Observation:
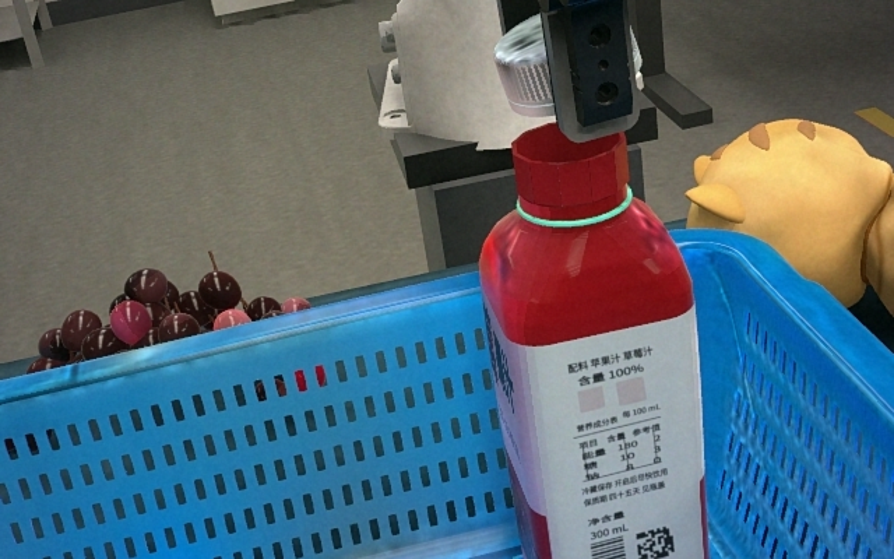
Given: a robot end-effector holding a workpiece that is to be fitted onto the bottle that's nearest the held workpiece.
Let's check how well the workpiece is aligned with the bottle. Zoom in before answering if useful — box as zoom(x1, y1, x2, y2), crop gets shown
zoom(470, 0, 690, 220)
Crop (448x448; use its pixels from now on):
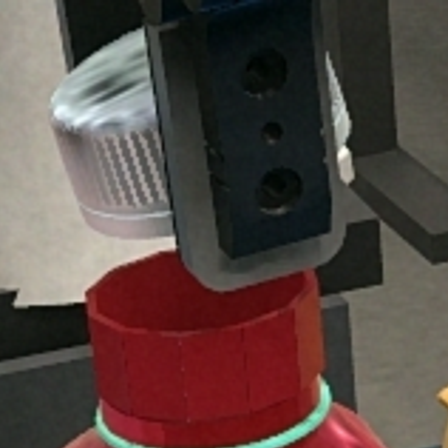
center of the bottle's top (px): (200, 288)
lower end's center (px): (214, 165)
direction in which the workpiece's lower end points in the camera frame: [0.36, 0.80, 0.48]
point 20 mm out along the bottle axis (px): (186, 157)
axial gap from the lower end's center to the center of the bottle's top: 18 mm
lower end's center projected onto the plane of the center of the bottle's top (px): (225, 281)

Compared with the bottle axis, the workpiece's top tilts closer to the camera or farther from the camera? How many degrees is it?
closer, 3.5°

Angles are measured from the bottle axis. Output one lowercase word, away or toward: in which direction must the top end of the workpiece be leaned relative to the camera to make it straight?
away

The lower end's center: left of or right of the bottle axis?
right

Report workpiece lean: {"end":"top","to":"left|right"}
{"end":"top","to":"left"}
